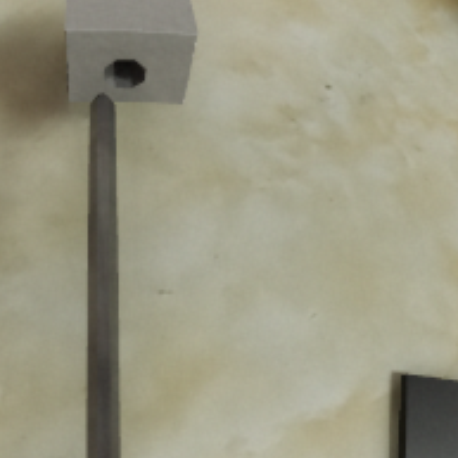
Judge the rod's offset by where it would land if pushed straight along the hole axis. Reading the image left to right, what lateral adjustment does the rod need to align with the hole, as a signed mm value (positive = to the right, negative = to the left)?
+4.8 mm
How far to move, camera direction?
1.3 mm toward the camera.
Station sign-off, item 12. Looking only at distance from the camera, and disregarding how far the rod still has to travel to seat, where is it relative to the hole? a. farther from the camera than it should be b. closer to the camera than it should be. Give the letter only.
a
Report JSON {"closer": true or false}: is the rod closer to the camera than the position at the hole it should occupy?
{"closer": false}
